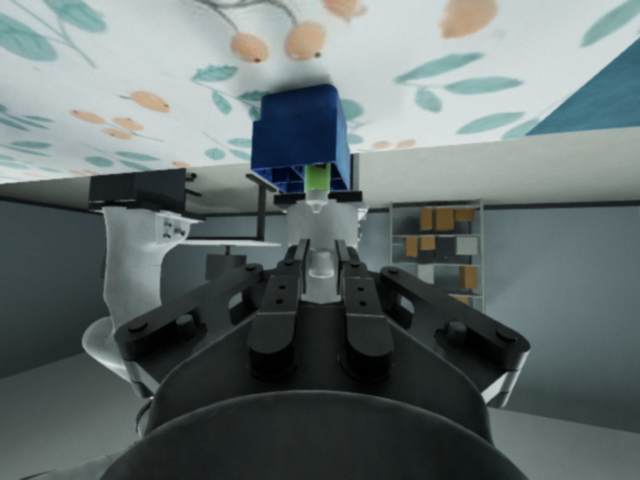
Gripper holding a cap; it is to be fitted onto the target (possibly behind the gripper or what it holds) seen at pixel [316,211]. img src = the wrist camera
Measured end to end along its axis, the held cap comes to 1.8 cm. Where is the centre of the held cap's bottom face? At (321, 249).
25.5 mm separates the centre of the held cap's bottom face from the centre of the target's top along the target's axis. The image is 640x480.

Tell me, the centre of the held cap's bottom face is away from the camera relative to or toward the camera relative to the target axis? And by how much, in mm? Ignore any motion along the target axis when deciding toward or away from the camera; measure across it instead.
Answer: Hard to tell from this view: somewhere between 5.0 mm toward and 11.0 mm away. I'd look again from closer, or from another side.
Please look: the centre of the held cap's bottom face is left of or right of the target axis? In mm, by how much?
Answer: Right, 4.6 mm
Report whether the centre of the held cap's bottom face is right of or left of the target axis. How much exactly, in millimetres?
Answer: Right, 4.6 mm
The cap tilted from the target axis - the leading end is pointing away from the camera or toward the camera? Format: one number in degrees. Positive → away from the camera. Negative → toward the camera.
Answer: -9
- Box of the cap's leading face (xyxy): [309, 247, 334, 251]
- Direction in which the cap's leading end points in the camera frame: [0.02, -1.00, -0.09]
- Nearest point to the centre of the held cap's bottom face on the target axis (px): (315, 248)
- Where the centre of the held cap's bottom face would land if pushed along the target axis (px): (322, 214)
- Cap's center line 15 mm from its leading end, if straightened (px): (321, 270)
